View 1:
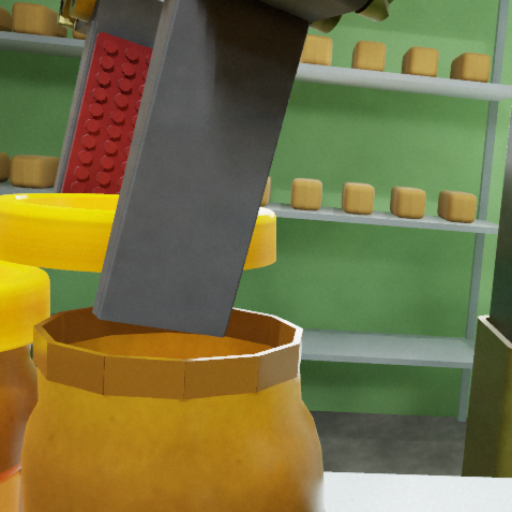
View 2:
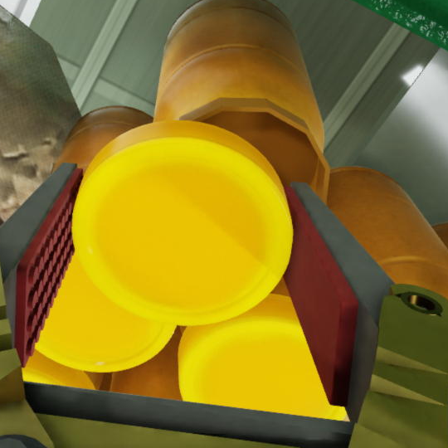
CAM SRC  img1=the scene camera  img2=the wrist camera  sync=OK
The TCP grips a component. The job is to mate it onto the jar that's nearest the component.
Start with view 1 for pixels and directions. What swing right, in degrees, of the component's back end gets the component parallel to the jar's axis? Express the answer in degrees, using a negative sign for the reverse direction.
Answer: +1.0
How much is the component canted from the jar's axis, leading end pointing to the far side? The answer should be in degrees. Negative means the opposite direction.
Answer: -0.4
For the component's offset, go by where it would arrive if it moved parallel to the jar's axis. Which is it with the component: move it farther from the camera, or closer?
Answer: Move it closer to the camera, 16 mm.
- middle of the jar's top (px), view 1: (176, 327)
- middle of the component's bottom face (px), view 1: (139, 253)
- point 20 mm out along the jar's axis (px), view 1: (180, 229)
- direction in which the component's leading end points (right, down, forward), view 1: [-0.07, 0.99, 0.14]
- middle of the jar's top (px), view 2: (240, 185)
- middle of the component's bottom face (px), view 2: (180, 215)
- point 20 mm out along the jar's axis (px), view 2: (249, 226)
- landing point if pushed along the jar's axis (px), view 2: (180, 190)
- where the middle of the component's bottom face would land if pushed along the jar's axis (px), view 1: (137, 310)
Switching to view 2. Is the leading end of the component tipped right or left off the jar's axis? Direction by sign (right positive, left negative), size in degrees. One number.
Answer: +0.8
